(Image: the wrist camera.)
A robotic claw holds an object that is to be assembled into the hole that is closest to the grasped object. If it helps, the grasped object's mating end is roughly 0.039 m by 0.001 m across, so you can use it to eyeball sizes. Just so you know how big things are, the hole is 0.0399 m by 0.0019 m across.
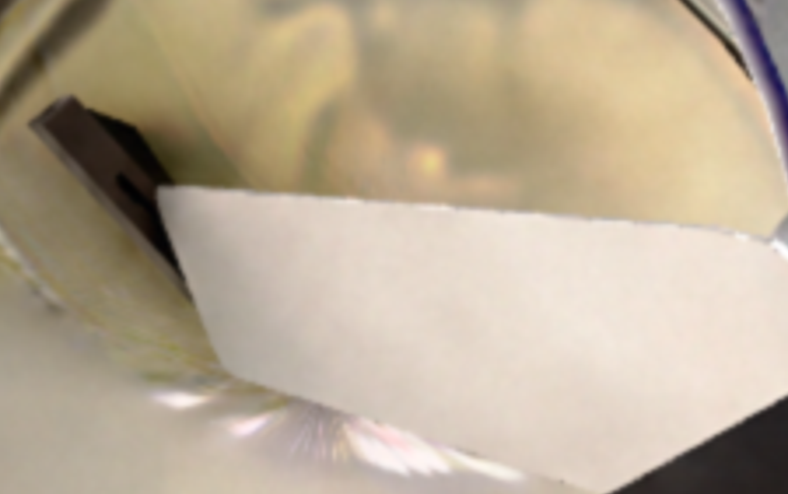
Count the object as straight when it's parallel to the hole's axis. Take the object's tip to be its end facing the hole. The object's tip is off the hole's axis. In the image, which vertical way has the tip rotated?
Up
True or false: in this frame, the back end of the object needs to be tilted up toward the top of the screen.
True
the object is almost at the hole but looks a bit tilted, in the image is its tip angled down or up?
its tip is angled up.
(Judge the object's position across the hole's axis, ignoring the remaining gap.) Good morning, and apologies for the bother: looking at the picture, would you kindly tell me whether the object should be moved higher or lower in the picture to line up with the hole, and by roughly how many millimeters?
Higher, by 5 mm
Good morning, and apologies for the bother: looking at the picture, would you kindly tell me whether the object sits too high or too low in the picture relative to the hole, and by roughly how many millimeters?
Too low, by 5 mm
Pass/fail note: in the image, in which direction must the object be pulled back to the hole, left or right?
Right
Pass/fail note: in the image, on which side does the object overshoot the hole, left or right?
Left
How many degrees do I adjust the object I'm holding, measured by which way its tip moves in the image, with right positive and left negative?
4°
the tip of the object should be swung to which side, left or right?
right
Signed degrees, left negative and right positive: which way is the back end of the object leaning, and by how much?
+4°
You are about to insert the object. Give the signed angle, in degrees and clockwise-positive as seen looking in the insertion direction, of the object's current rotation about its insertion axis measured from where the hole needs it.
+20°
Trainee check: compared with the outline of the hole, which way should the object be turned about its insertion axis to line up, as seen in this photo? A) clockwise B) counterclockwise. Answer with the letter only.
B
